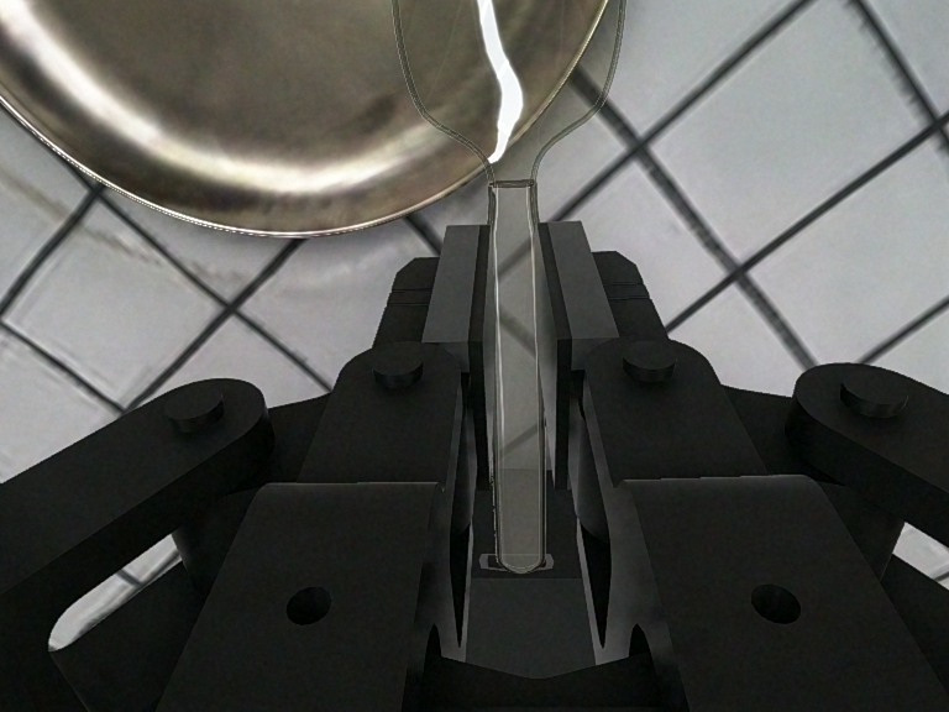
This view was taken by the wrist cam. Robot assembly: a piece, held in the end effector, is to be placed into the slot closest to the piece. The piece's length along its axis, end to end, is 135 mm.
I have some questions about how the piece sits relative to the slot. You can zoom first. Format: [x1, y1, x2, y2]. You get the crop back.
[460, 420, 670, 630]
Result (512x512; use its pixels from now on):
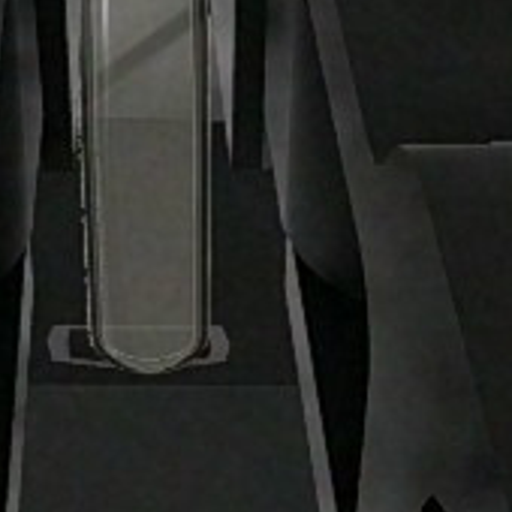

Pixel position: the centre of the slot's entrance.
(138, 346)

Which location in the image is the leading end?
(150, 372)

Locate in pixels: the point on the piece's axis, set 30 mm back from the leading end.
(142, 109)

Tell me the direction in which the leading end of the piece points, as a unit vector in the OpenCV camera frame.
[0.06, 0.86, 0.50]

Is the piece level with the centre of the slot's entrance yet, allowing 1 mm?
Yes

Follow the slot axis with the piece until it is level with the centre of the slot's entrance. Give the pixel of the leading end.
(150, 377)

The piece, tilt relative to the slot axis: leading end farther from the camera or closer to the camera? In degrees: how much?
Farther, 4.7°

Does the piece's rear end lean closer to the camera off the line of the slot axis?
Yes

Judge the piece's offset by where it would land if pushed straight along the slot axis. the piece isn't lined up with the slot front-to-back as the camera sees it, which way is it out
forward, toward the camera

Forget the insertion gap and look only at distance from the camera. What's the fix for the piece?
Move it away from the camera.

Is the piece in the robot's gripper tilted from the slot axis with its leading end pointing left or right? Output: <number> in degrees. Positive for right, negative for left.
1.2

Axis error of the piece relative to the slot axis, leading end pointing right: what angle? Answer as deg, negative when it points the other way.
1.2
